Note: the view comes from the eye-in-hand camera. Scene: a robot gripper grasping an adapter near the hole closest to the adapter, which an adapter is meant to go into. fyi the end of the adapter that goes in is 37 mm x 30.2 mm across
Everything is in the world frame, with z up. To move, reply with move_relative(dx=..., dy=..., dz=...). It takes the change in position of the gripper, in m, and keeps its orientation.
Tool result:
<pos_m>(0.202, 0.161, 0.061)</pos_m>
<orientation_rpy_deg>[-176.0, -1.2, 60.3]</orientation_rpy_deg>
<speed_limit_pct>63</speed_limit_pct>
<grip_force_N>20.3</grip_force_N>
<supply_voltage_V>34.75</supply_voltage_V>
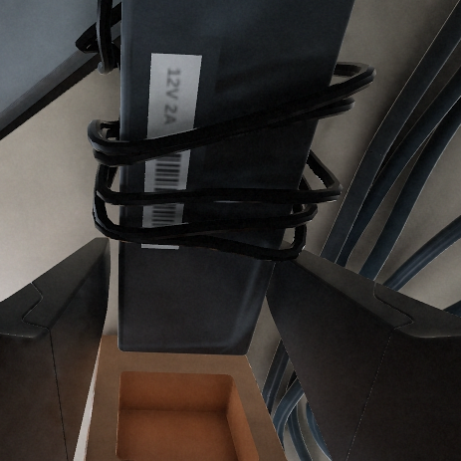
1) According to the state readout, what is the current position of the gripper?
(0.202, 0.161, 0.061)
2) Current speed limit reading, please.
63%
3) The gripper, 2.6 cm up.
move_relative(dx=0.000, dy=0.000, dz=0.026)
